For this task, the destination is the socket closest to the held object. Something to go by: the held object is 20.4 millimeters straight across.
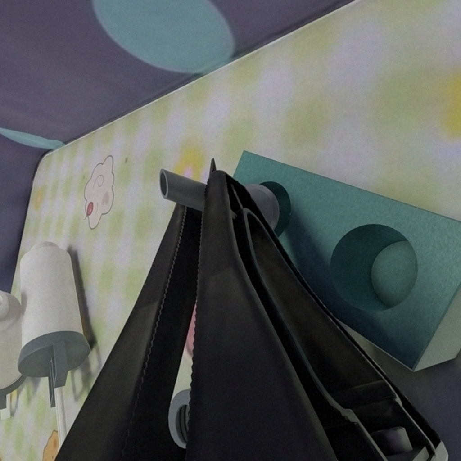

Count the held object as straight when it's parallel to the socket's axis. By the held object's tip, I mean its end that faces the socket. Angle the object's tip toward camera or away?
toward
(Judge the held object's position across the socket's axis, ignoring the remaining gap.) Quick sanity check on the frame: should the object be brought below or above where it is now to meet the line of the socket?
Above
